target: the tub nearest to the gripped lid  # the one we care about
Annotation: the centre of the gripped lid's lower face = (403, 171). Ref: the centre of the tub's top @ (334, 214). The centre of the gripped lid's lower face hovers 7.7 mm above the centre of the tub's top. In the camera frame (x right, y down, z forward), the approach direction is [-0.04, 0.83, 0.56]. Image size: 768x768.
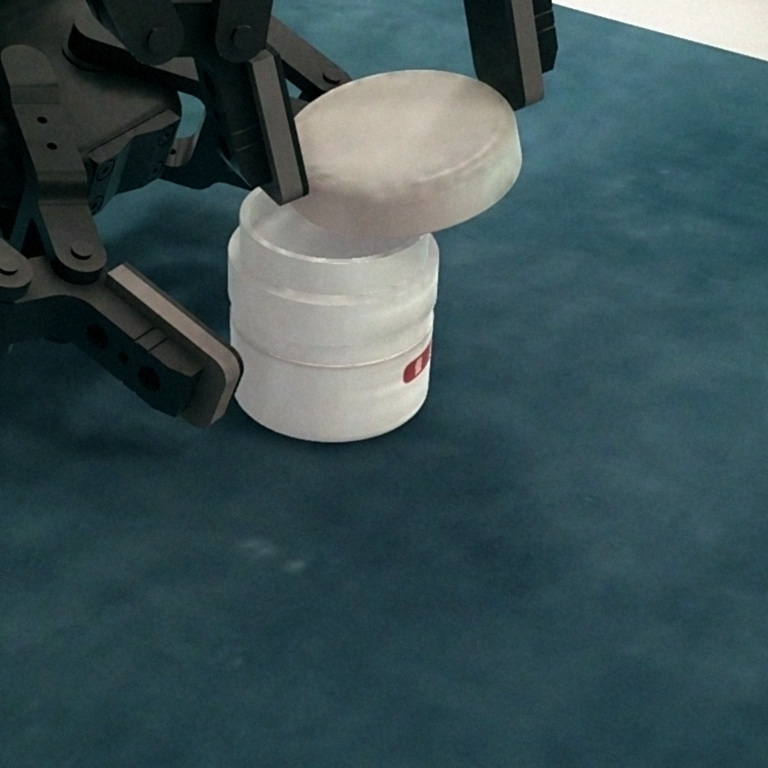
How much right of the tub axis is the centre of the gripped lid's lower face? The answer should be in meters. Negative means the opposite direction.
0.0155

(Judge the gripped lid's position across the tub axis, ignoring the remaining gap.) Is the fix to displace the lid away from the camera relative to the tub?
No

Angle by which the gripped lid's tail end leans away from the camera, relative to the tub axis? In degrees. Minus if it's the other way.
-4

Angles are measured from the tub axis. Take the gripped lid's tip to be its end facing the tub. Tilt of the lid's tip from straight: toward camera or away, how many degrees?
Away, 4°

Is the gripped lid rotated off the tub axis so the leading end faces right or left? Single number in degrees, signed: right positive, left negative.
10

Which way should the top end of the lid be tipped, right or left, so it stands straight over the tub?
It should be tipped right.

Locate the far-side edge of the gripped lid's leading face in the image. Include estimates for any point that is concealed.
(402, 110)

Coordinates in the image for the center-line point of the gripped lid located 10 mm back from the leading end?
(397, 134)

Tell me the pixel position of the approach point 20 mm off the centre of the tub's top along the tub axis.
(337, 137)

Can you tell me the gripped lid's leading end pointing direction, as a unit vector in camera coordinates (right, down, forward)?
[0.13, 0.78, 0.61]

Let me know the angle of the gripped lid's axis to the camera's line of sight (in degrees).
58

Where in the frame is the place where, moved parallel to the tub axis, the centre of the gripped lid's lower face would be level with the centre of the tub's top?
(401, 200)

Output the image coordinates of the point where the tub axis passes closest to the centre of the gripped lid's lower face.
(335, 185)

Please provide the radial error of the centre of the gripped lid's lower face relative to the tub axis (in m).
0.0173
